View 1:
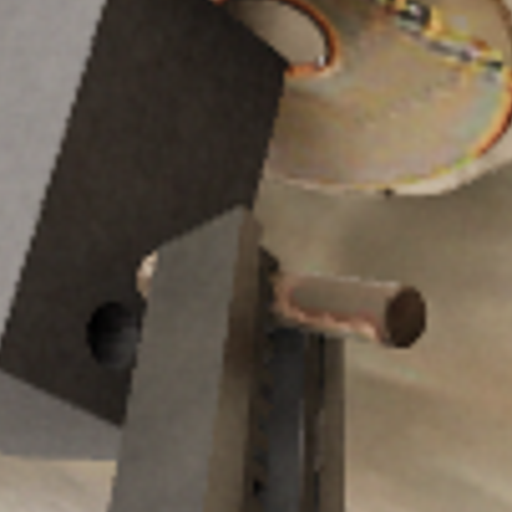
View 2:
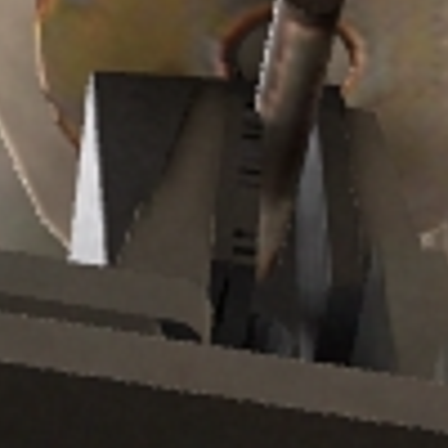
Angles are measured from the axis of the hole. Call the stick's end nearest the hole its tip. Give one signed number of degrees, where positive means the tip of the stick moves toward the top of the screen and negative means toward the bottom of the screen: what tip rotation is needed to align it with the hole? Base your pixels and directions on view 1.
-9
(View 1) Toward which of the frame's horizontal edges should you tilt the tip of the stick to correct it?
Toward the bottom edge
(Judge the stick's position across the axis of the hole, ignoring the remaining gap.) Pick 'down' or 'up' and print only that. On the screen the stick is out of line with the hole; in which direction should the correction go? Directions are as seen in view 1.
down
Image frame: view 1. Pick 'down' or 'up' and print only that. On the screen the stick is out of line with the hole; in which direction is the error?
up
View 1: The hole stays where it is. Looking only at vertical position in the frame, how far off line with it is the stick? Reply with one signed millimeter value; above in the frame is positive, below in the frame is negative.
+6.7 mm
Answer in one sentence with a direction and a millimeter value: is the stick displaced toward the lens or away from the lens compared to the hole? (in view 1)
It is displaced 3.0 mm away from the lens.
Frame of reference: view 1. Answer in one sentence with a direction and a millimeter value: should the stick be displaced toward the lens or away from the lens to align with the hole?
It should be displaced 3.0 mm toward the lens.
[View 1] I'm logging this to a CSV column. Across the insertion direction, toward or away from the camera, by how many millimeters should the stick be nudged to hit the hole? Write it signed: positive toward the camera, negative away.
3.0
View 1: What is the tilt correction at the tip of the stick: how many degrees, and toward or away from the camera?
7° toward the camera
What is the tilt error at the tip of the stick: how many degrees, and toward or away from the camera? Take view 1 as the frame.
7° away from the camera
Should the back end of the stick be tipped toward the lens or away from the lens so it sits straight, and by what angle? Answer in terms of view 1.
Away from the lens, 7°
